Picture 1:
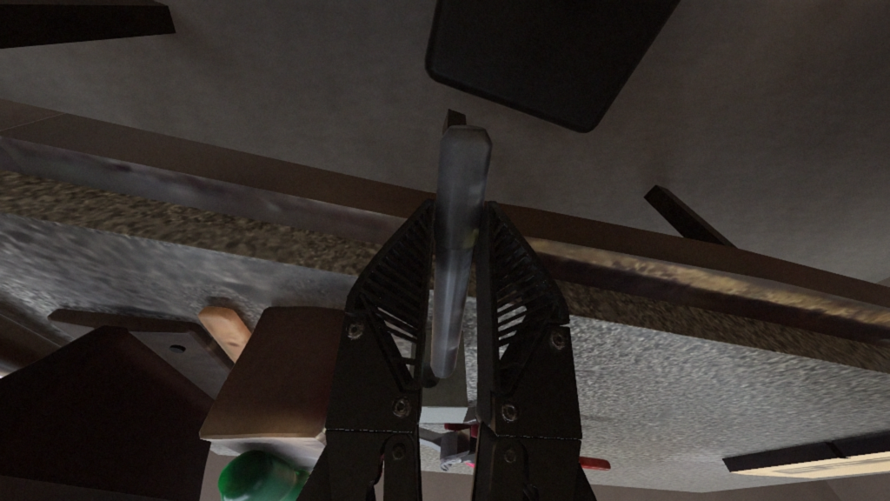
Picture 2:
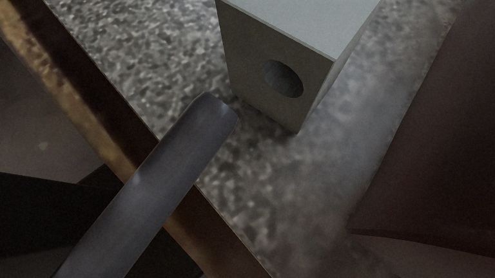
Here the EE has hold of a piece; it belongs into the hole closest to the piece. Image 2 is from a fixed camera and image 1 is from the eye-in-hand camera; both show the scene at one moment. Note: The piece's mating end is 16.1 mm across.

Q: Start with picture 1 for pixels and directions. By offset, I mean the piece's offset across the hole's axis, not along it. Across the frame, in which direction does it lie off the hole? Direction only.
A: right
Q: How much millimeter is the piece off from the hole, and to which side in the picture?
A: 9 mm to the right
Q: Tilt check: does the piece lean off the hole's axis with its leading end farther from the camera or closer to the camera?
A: closer
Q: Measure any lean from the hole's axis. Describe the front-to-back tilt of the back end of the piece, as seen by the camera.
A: Leaning away from the camera
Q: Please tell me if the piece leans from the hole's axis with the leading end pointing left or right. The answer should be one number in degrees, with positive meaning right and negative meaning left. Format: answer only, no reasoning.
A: -0.1
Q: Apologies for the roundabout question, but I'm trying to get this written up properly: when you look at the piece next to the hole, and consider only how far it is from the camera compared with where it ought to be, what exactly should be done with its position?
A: Move it farther from the camera
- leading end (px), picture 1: [442, 367]
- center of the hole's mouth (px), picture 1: [428, 374]
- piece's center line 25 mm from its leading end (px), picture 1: [445, 344]
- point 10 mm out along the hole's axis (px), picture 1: [428, 368]
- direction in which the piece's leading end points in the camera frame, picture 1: [-0.06, 0.81, 0.58]
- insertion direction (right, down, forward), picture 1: [-0.05, 0.73, 0.68]
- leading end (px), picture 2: [221, 105]
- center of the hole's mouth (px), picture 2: [281, 80]
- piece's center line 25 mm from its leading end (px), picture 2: [172, 168]
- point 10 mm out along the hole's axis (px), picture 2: [265, 100]
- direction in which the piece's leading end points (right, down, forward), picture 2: [0.59, -0.80, 0.12]
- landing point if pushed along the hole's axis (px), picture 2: [260, 59]
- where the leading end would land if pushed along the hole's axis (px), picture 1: [441, 381]
